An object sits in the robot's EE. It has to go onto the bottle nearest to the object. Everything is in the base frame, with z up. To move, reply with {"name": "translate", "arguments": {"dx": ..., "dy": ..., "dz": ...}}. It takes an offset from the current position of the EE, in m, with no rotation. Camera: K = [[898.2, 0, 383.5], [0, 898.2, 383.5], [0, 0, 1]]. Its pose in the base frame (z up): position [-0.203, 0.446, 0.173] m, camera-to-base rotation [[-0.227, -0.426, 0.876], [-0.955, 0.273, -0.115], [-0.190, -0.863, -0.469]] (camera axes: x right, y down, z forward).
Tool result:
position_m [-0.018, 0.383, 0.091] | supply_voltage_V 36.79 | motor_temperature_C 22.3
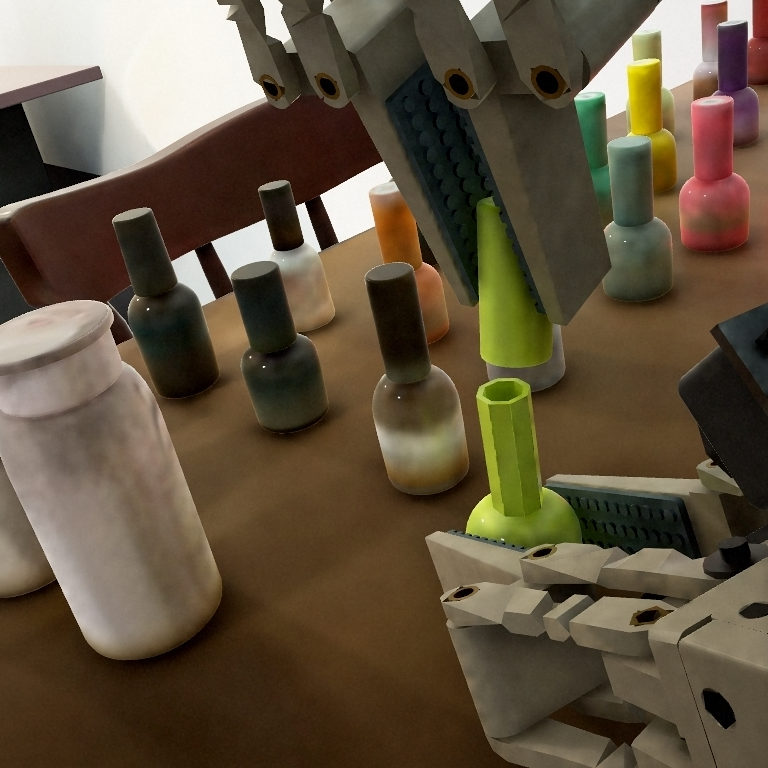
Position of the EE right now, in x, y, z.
[-0.018, 0.383, 0.091]
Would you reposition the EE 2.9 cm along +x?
{"name": "translate", "arguments": {"dx": 0.029, "dy": 0.000, "dz": 0.000}}
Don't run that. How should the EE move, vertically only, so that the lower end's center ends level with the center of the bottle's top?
{"name": "translate", "arguments": {"dx": 0.000, "dy": 0.000, "dz": -0.006}}
